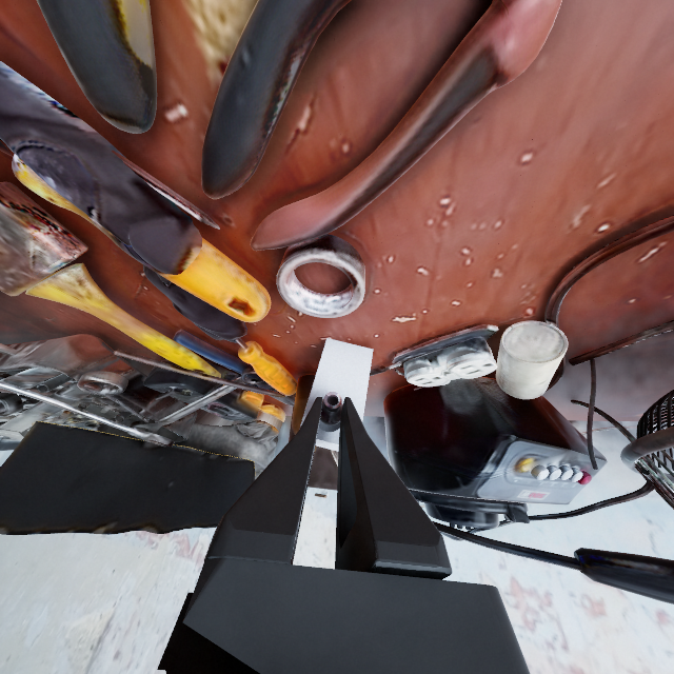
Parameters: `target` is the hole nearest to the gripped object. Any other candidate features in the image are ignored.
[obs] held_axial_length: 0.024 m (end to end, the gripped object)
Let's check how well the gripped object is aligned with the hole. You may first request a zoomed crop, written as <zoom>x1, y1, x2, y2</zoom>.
<zoom>270, 350, 380, 460</zoom>
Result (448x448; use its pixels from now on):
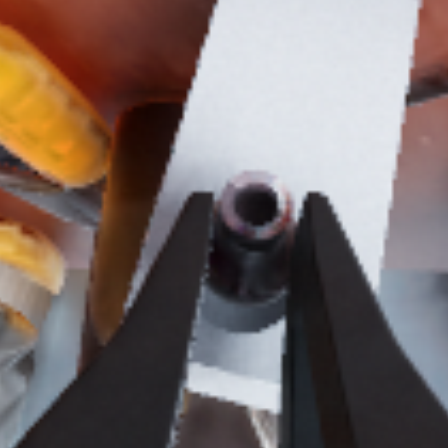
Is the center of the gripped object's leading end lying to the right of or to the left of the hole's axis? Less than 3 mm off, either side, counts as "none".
none
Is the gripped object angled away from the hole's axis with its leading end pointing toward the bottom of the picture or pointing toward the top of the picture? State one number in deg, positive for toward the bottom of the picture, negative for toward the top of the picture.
2
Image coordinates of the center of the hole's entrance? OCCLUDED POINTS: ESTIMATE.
x=241, y=274
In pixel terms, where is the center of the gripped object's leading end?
x=246, y=258
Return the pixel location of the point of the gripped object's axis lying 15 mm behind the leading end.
x=255, y=227
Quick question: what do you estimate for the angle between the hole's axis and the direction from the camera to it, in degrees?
14°
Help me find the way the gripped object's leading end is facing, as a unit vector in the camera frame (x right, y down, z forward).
[-0.10, 0.58, 0.81]
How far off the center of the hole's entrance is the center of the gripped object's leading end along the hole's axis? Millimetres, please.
Unclear from nearly end-on: about 0 to 11 mm. A side view would help.
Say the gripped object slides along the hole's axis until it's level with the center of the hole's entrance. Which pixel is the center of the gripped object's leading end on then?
x=245, y=263
